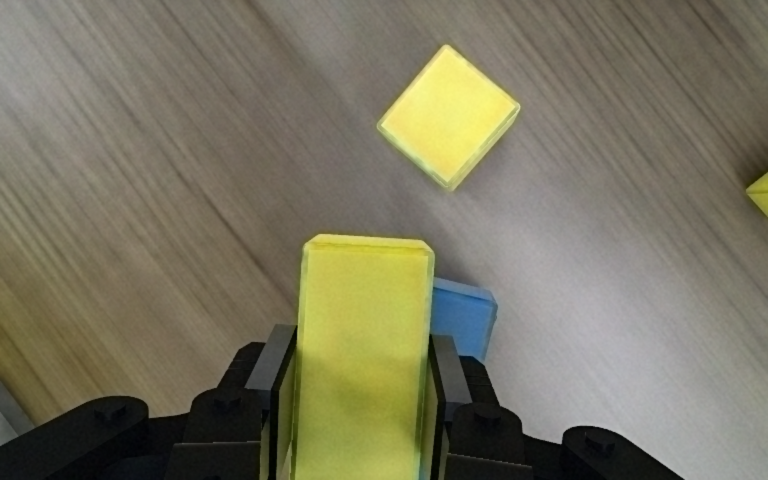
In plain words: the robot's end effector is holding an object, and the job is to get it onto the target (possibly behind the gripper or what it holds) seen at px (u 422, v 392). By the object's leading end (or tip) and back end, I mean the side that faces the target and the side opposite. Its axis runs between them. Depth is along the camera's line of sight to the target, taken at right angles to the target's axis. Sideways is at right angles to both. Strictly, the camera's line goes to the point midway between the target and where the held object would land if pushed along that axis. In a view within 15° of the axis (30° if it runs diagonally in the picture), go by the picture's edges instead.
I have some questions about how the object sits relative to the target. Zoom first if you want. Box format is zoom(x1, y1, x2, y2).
zoom(180, 10, 650, 480)
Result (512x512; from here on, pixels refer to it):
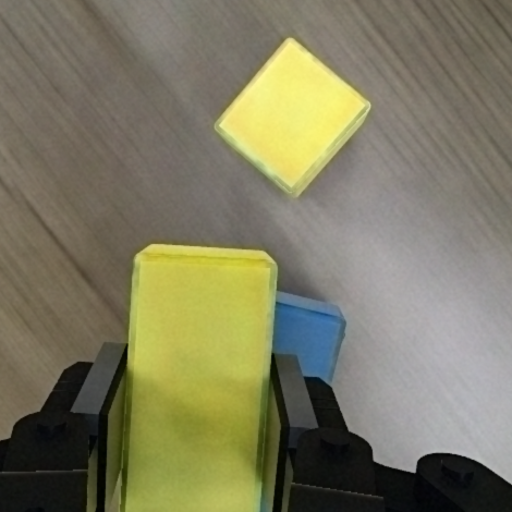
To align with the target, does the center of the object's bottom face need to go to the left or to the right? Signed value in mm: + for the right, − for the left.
+19.5
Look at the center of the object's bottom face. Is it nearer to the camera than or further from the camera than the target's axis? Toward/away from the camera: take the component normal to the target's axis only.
Nearer
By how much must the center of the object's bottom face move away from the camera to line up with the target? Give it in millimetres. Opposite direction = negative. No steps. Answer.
+7.3
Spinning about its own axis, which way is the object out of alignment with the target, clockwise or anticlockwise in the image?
It's out anticlockwise.
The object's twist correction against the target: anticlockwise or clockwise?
The twist correction is clockwise.
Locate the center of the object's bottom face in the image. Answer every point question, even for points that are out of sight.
(199, 372)
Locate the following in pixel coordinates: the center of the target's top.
(264, 416)
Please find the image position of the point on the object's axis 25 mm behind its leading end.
(197, 401)
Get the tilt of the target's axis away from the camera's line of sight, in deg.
16 degrees
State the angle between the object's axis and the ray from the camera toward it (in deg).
14 degrees
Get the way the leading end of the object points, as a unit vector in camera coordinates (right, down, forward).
[-0.01, -0.07, 1.00]
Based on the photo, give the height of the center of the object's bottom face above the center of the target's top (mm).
15.1 mm
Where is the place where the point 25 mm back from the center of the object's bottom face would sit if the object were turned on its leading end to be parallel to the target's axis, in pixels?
(179, 398)
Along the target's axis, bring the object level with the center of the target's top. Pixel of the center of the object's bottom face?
(208, 359)
